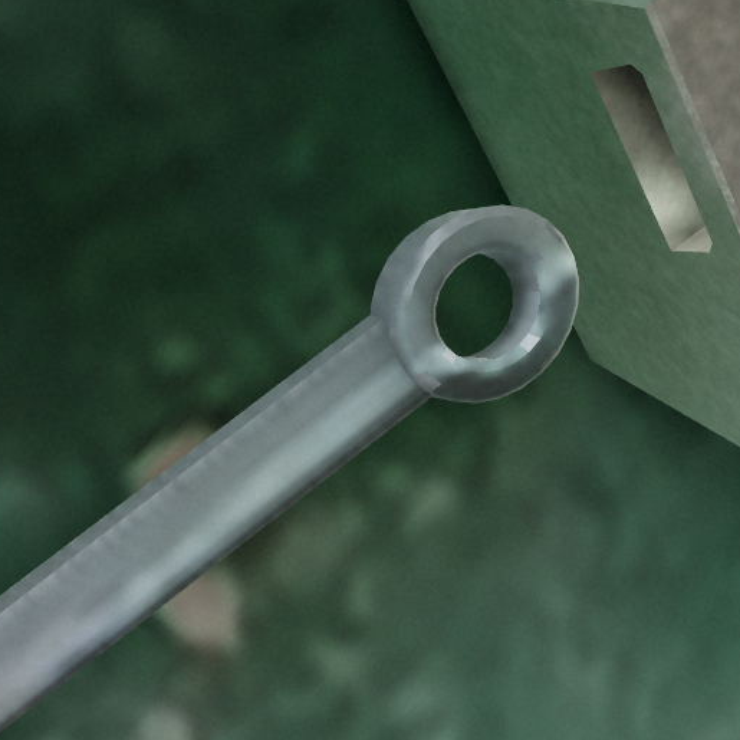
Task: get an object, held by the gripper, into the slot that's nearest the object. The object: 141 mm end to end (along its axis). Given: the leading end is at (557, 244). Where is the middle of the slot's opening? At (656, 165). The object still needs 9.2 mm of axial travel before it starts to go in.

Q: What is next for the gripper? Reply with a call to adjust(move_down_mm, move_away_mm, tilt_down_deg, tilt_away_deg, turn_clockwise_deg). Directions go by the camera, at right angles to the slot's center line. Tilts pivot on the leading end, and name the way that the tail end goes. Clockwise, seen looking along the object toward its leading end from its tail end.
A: adjust(-0.5, -5.6, -1, -1, 0)
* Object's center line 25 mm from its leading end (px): (335, 412)
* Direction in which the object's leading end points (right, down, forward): [0.80, -0.60, 0.02]
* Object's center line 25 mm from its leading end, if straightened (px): (333, 409)
